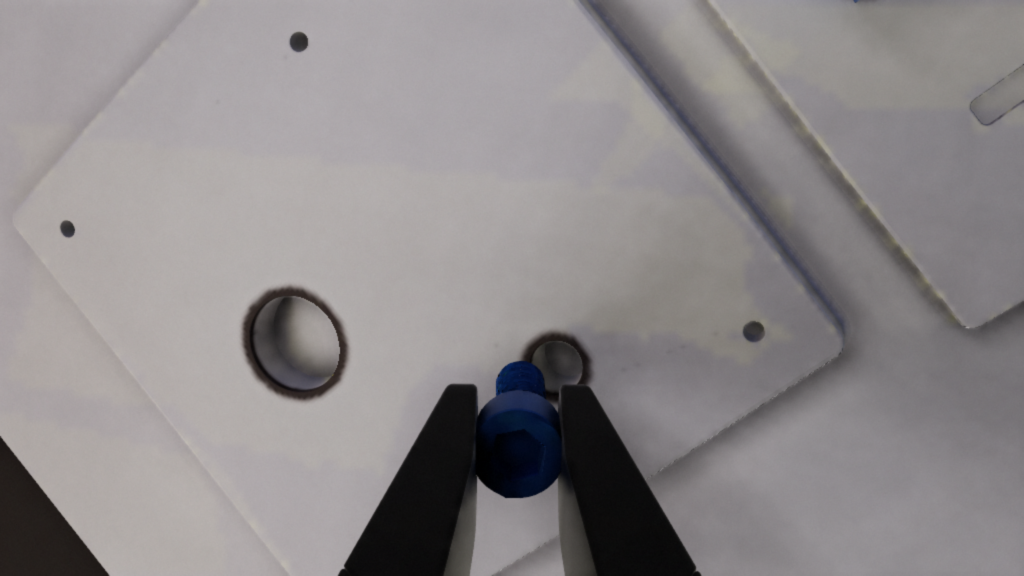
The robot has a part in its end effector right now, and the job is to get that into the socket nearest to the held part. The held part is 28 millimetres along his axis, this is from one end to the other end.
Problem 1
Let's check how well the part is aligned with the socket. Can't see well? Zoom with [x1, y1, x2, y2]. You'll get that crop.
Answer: [350, 260, 620, 530]
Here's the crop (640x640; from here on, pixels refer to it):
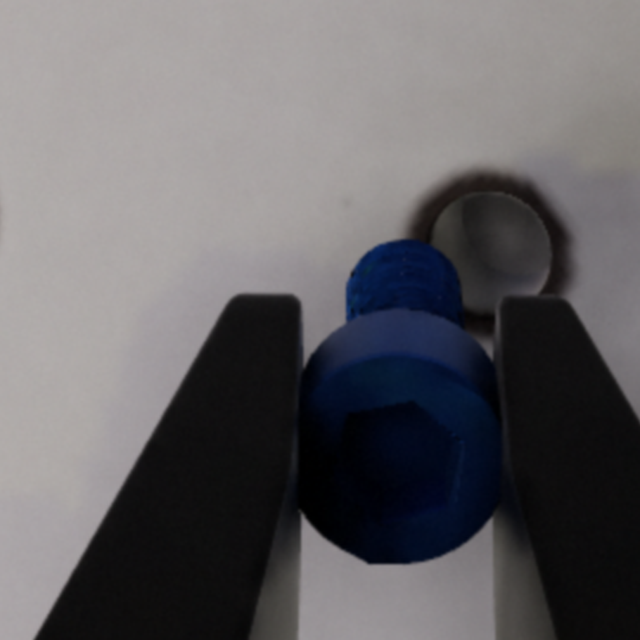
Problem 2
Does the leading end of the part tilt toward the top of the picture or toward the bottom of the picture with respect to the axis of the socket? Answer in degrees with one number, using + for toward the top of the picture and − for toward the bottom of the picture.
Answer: 0
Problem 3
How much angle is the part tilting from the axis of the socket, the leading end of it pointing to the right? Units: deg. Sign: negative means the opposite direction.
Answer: -15
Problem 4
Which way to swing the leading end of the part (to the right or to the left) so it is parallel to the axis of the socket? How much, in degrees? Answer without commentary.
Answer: 15° right
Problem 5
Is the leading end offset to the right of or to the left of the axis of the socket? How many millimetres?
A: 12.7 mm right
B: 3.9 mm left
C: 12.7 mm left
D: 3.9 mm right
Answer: B
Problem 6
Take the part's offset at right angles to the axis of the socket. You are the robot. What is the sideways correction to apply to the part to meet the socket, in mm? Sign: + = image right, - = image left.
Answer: +3.9 mm
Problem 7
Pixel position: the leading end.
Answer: [404, 292]
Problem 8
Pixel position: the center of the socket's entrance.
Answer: [487, 256]
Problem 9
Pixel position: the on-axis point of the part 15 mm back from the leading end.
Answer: [402, 374]
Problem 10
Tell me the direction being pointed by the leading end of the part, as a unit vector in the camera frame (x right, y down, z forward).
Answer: [0.02, -0.23, 0.97]
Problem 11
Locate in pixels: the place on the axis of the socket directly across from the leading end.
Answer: [460, 291]
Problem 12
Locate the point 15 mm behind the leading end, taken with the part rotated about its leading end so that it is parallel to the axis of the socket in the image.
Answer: [337, 370]
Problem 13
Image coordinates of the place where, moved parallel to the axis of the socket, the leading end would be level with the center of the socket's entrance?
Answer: [433, 257]
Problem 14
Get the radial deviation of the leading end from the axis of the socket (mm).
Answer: 3.9
